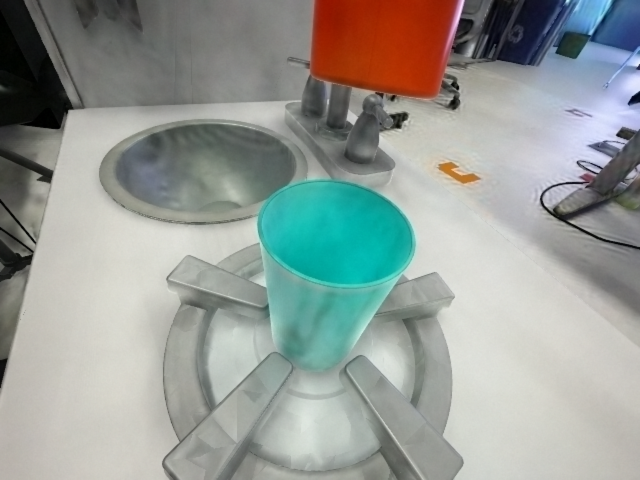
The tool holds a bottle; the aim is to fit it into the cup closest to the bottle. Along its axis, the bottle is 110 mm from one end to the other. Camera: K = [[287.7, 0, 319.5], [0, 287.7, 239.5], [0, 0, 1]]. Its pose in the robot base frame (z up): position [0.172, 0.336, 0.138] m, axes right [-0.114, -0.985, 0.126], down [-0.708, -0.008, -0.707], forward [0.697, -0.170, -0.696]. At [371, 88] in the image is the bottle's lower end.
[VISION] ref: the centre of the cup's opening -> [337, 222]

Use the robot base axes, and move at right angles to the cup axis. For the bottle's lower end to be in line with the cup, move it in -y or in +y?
+y

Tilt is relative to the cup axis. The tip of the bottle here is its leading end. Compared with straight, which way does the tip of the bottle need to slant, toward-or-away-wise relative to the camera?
Away from the camera

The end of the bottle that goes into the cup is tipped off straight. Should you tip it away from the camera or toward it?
away

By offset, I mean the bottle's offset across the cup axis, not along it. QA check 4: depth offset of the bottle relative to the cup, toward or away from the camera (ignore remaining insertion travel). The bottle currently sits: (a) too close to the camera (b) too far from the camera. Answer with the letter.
b

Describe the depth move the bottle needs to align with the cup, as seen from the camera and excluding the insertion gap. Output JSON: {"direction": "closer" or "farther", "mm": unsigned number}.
{"direction": "closer", "mm": 19.6}

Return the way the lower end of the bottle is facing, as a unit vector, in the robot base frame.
[-0.23, 0.06, -0.97]

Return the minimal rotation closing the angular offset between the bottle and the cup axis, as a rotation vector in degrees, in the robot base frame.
[-3, -13, 0]

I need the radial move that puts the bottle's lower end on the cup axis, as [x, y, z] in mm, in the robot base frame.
[-18.4, 6.8, 0.0]

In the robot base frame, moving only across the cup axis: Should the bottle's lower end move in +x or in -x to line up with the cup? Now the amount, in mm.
-x, 18.4 mm

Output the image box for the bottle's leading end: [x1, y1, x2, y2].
[309, 77, 435, 101]

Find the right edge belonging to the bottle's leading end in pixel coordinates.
[434, 100]

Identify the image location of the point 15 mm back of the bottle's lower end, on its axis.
[386, 21]

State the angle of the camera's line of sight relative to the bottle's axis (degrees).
88.3 deg

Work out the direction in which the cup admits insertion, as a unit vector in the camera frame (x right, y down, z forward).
[-0.13, 0.71, 0.70]

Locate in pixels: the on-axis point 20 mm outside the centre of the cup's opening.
[350, 165]

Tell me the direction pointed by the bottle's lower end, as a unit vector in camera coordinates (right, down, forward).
[-0.15, 0.85, 0.51]

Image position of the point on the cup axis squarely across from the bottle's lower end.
[362, 113]

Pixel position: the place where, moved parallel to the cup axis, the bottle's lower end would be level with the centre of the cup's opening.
[348, 188]
